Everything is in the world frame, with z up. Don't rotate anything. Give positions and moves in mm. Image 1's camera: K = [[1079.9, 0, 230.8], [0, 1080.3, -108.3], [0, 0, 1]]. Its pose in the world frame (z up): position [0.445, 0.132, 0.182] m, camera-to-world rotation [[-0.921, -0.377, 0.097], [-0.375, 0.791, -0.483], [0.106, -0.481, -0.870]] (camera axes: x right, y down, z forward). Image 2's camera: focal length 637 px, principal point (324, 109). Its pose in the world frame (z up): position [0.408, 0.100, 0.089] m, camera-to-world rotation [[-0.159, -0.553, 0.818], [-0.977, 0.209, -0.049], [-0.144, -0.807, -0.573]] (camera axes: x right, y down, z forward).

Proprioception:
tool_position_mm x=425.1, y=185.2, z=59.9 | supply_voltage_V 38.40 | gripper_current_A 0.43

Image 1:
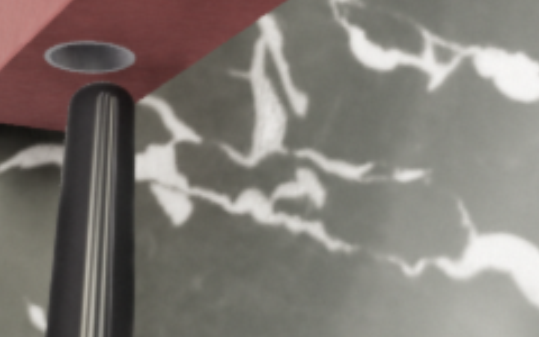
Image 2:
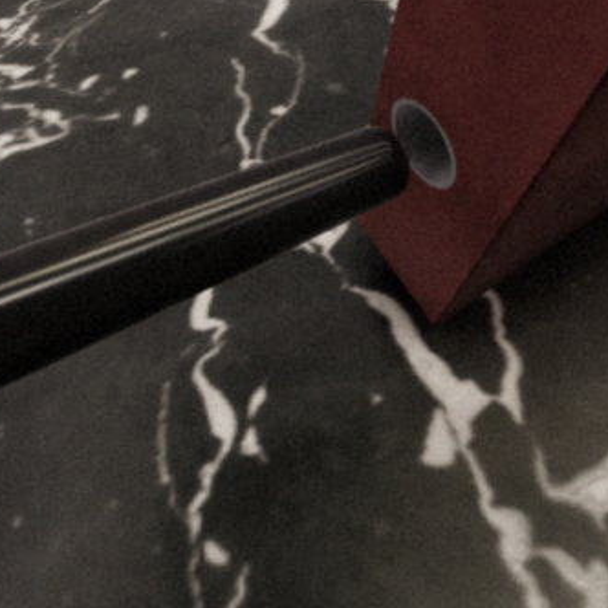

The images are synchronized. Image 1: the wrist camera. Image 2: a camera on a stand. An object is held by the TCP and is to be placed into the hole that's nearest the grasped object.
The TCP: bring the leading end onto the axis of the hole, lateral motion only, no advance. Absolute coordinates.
x=427.0, y=186.0, z=57.7
